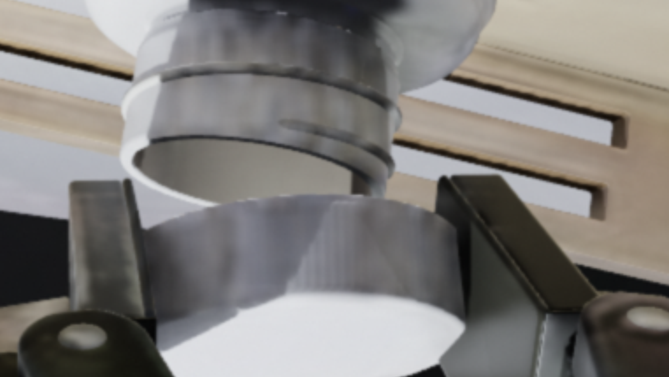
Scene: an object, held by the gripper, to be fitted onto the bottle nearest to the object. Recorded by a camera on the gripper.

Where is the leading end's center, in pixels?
(283, 259)
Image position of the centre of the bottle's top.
(250, 179)
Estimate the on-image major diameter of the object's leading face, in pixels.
349 px
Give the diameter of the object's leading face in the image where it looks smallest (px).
117 px
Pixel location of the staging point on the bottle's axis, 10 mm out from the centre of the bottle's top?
(238, 253)
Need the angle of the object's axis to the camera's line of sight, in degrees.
70.3 degrees
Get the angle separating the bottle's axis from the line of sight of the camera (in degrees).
73.5 degrees
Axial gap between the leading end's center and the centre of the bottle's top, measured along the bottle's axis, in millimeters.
14.1 mm
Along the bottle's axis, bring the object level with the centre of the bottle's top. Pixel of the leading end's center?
(300, 144)
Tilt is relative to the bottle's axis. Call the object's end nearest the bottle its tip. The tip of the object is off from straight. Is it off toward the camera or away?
away
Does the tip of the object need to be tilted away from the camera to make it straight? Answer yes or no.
no
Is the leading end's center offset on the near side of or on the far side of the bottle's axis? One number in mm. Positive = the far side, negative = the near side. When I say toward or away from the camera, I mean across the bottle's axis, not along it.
-17.5
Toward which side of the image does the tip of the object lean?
Left
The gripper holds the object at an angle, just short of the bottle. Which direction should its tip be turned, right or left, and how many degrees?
Right, 12.3 degrees
